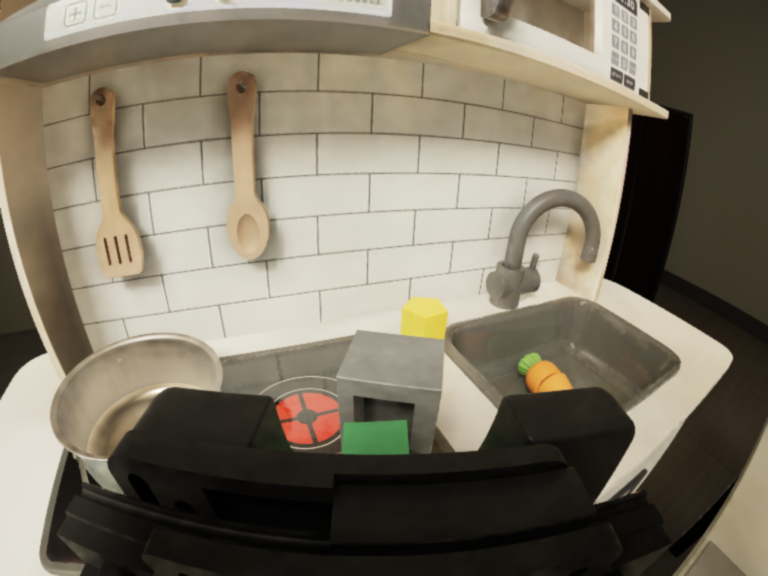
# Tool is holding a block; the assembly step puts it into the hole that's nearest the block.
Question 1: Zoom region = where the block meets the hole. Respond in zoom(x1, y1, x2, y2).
zoom(300, 350, 440, 490)
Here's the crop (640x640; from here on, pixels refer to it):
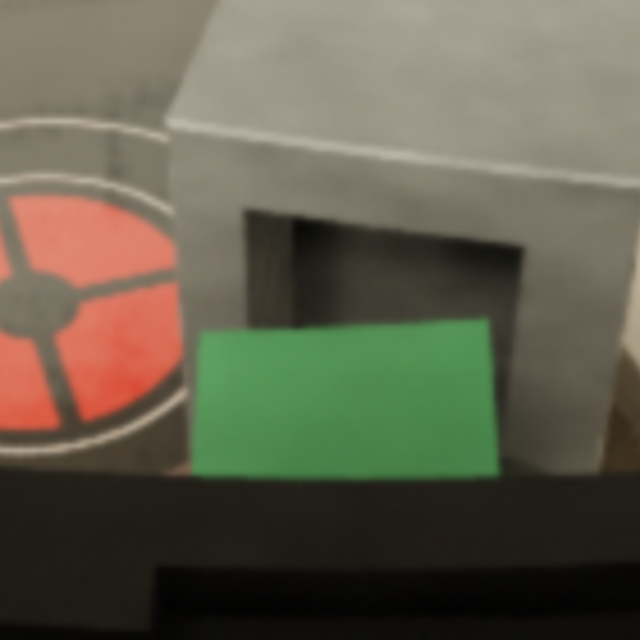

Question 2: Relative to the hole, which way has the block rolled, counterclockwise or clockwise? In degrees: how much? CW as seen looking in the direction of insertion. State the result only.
Counterclockwise, 5°

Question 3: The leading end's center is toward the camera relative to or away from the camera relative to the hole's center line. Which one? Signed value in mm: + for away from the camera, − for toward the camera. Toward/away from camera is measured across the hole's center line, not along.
0

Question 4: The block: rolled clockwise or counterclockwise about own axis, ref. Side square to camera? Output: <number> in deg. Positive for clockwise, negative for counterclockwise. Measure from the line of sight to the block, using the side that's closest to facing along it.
-4

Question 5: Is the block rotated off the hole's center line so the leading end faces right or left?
Left

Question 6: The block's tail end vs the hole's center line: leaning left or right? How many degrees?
Right, 12°

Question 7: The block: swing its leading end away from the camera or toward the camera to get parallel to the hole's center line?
Away
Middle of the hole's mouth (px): (377, 365)
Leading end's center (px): (360, 425)
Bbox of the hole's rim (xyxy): [243, 208, 524, 497]
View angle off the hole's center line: 48°
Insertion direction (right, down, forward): [0.17, -0.42, 0.89]
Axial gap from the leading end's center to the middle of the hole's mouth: 9 mm
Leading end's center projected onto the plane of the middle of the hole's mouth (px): (375, 363)
